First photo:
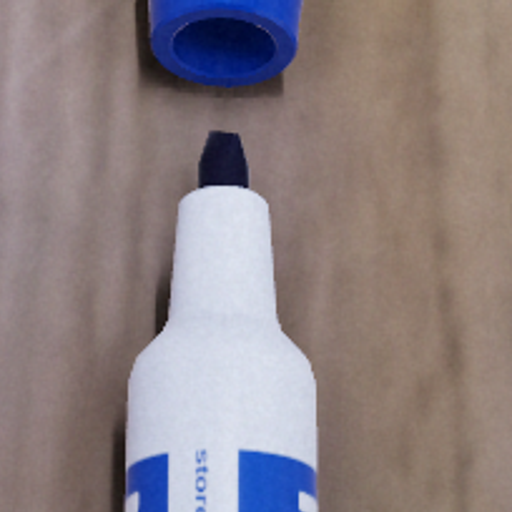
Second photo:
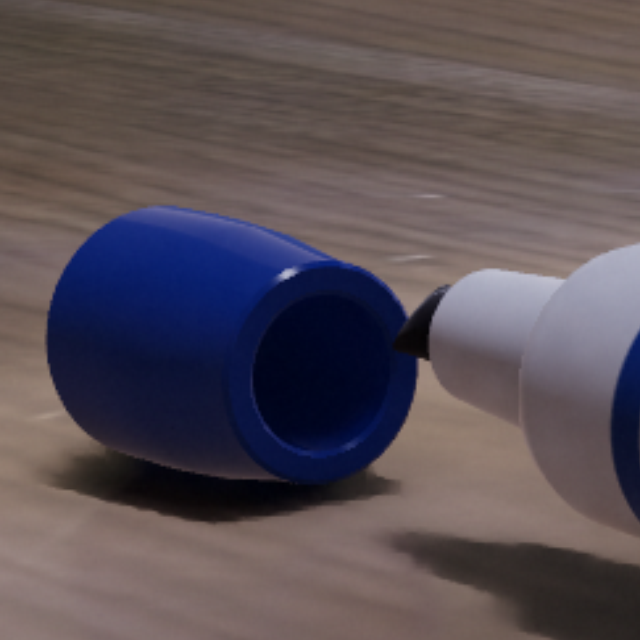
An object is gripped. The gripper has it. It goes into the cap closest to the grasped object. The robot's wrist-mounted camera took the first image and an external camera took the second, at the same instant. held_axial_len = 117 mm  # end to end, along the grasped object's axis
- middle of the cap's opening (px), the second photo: (323, 373)
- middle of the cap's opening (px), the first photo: (223, 49)
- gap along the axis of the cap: 11.4 mm
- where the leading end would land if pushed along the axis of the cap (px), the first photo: (222, 23)
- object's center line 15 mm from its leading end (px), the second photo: (530, 365)
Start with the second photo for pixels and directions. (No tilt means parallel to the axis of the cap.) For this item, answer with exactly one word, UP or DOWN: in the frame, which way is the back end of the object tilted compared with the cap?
DOWN
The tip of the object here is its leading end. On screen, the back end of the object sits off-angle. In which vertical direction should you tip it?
Up
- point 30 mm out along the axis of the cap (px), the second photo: (563, 433)
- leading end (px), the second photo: (403, 326)
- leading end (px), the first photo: (218, 125)
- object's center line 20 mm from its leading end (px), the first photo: (217, 315)
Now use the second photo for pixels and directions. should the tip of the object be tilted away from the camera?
yes
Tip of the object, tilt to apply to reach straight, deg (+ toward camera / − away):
-2°
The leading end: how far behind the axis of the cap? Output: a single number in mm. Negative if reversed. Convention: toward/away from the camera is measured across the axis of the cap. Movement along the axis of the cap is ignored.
-1.8
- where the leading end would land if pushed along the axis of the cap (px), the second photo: (316, 306)
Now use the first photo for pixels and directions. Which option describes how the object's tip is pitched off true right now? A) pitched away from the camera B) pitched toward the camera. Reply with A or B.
B
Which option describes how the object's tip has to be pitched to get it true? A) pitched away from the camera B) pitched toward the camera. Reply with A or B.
A
